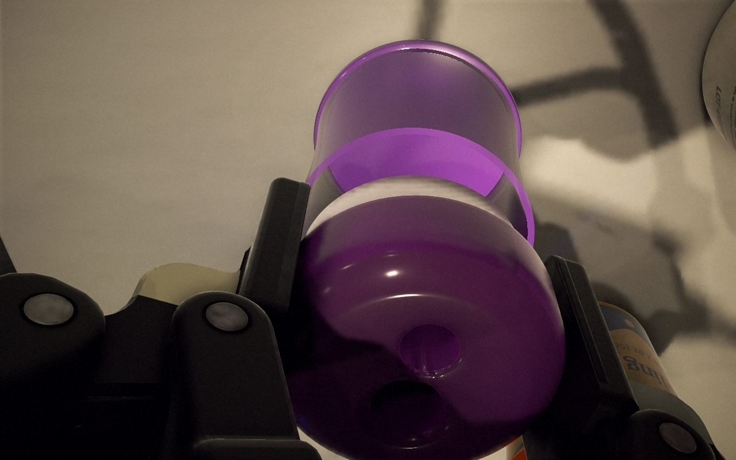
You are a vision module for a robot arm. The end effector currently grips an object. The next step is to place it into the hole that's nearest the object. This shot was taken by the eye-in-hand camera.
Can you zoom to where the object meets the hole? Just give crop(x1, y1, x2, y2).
crop(190, 40, 610, 460)
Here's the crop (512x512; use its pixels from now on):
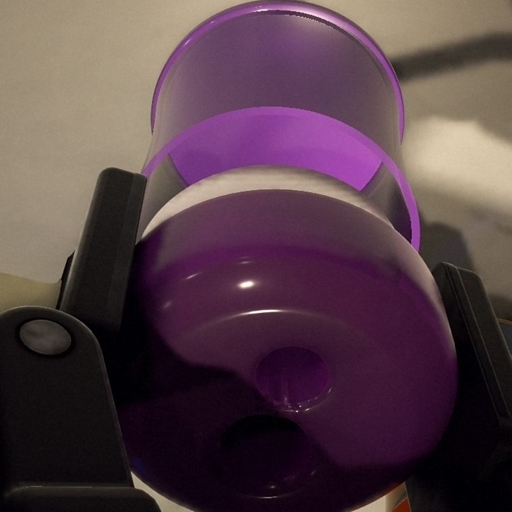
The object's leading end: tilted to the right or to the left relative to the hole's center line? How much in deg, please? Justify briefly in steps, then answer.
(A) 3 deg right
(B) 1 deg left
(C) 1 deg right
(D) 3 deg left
Leading end at [268, 286]
20 mm back along its center line: [272, 377]
If it were straight, that would be at [264, 377]
The difference has a component of 8.3 px to the right
At about 7.9 px/mm, that's 8.3 / 7.9 = 1.1 mm
Its back end leans asin(1.1 / 20) = 3° that way, so its leading end points to the left
Final answer: D
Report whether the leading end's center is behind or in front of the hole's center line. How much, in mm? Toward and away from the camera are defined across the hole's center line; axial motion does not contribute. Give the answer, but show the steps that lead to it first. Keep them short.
Leading end at [268, 286], hole at [271, 241]
Gap along the axis ≈ 6.4 mm
Pushed straight in, it lands at [269, 262]
Its miss has a component of 20.8 px away from the viewer
Scale that way ≈ 5.63 px/mm
Offset = 20.8 / 5.63 = 3.7 mm
Final answer: Behind, 3.7 mm
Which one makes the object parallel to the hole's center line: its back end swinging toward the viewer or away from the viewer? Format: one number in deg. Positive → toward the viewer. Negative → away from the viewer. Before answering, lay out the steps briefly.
If it were straight, the object would be seen about 35° from end-on
It's seen about 35° from end-on
Its back end leans 35 - 35 = 0°
Final answer: 0
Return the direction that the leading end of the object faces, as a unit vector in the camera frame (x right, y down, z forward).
[0.02, -0.52, 0.85]
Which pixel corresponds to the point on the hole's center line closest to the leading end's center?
[269, 265]
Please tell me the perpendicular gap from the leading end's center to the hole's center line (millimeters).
3.7 mm
